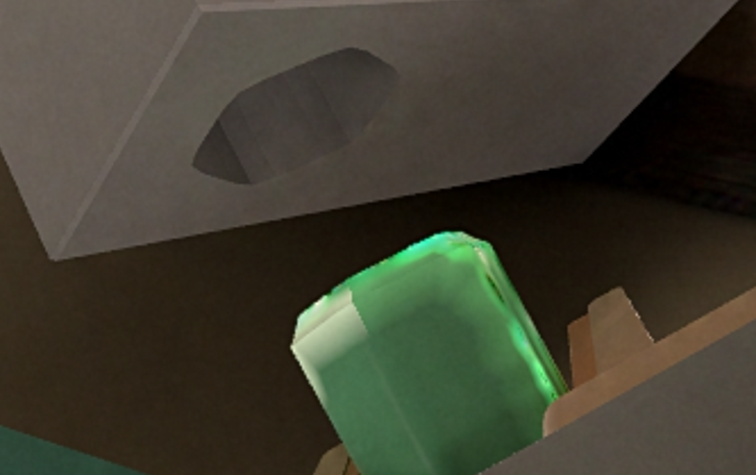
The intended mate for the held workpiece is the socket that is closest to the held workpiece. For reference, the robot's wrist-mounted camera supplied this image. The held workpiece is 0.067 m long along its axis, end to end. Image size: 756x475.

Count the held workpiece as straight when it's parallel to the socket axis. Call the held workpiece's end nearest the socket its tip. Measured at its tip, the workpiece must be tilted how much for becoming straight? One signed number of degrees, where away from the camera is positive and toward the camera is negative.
+11°
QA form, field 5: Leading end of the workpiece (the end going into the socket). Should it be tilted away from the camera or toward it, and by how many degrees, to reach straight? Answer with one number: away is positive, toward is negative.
11°
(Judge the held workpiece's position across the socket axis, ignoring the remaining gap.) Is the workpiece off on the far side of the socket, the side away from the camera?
Yes
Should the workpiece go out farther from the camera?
No
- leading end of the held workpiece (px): [378, 266]
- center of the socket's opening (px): [298, 119]
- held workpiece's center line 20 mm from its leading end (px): [465, 429]
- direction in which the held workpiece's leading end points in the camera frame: [-0.48, -0.86, 0.15]
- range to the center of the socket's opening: 15.0 cm
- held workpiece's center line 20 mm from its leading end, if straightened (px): [465, 424]
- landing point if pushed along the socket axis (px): [306, 134]
